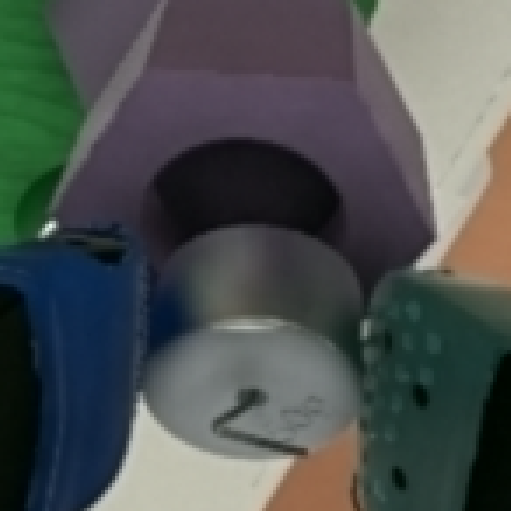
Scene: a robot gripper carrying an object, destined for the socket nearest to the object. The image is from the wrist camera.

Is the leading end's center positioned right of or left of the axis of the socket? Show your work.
Leading end at (259, 295), socket at (243, 228)
Gap along the axis ≈ 4.6 mm
Pushed straight in, it lands at (261, 272)
Its miss has a component of 22.1 px right
Scale that way ≈ 8.19 px/mm
Offset = 22.1 / 8.19 = 2.7 mm
Final answer: right

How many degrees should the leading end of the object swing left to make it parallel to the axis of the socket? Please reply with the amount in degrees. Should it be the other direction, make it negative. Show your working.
Leading end at (259, 295)
20 mm back along its center line: (249, 439)
If it were straight, that would be at (248, 417)
The difference has a component of 2.8 px right
At about 9.61 px/mm, that's 2.8 / 9.61 = 0.3 mm
Its rear end leans asin(0.3 / 20) = 1° that way, so its leading end points left
Final answer: -1

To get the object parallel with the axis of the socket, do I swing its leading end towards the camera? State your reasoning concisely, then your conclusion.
If it were straight, the object would be seen about 38° from end-on
It's seen about 48° from end-on
Its rear end leans 48 - 38 = 10° away from the camera, so its leading end points towards the camera
Final answer: no

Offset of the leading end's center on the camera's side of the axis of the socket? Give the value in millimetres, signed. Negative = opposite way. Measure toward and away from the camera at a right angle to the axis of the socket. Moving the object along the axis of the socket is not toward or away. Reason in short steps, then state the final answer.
Leading end at (259, 295), socket at (243, 228)
Gap along the axis ≈ 4.6 mm
Pushed straight in, it lands at (261, 272)
Its miss has a component of 41.9 px away from the camera
Scale that way ≈ 6.69 px/mm
Offset = 41.9 / 6.69 = 6.3 mm
Final answer: -6.3
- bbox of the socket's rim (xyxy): [138, 137, 348, 311]
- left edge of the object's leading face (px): (156, 286)
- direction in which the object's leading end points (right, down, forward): [0.03, -0.62, 0.78]
